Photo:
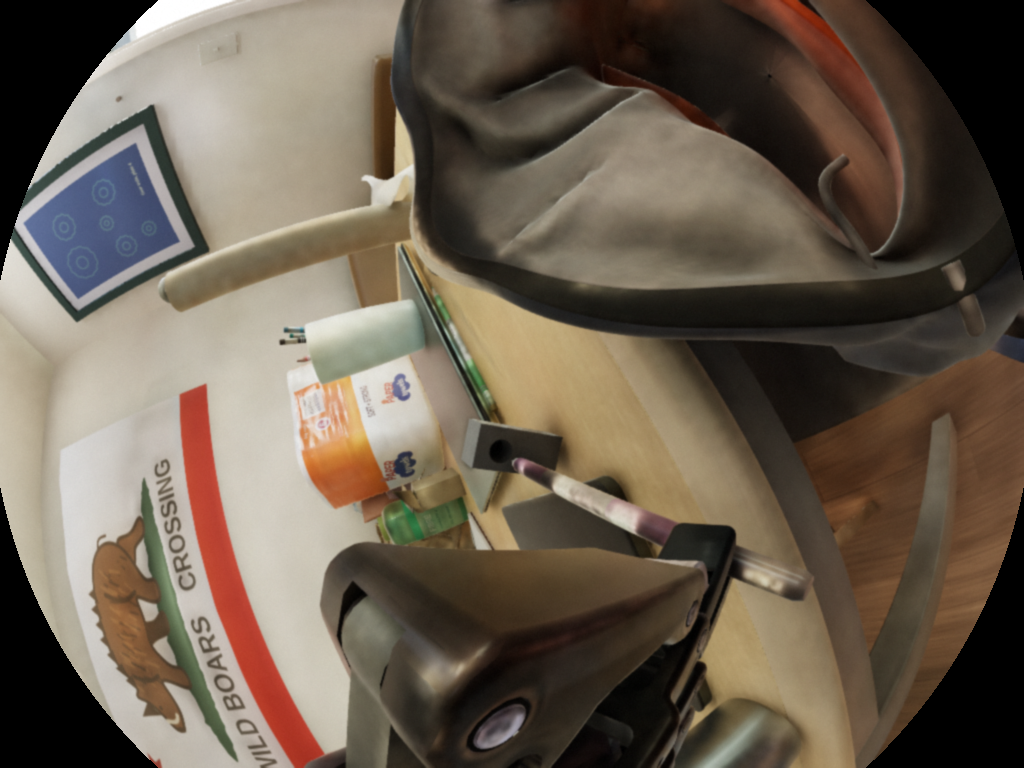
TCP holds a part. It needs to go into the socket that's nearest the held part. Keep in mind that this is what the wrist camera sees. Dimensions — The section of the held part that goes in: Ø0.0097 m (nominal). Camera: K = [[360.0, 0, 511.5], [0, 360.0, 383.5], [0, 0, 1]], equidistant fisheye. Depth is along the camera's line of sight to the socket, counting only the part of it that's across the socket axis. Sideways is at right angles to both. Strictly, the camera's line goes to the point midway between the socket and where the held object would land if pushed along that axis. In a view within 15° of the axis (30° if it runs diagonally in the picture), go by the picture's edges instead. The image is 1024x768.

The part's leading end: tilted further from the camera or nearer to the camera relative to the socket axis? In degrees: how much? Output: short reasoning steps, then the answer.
If it were straight, the part would be seen about 28° from end-on
It's seen about 29° from end-on
Its tail end leans 29 - 28 = 1° further from the camera, so its leading end points nearer to the camera
So: Nearer, 1°
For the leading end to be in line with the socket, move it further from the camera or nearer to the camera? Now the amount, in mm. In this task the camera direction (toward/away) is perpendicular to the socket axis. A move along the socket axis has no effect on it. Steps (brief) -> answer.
Leading end at (512, 460), socket at (500, 451)
Gap along the axis ≈ 0.2 mm
Pushed straight in, it lands at (511, 460)
Its miss has a component of 14.1 px further from the camera
Scale that way ≈ 1.39 px/mm
Offset = 14.1 / 1.39 = 10.1 mm
So: Nearer, 10.1 mm
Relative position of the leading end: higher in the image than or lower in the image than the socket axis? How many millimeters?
Lower, 1.7 mm
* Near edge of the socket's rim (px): (491, 445)
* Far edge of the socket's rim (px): (510, 456)
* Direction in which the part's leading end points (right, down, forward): [-0.43, -0.03, 0.90]
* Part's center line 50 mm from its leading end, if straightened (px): (550, 482)
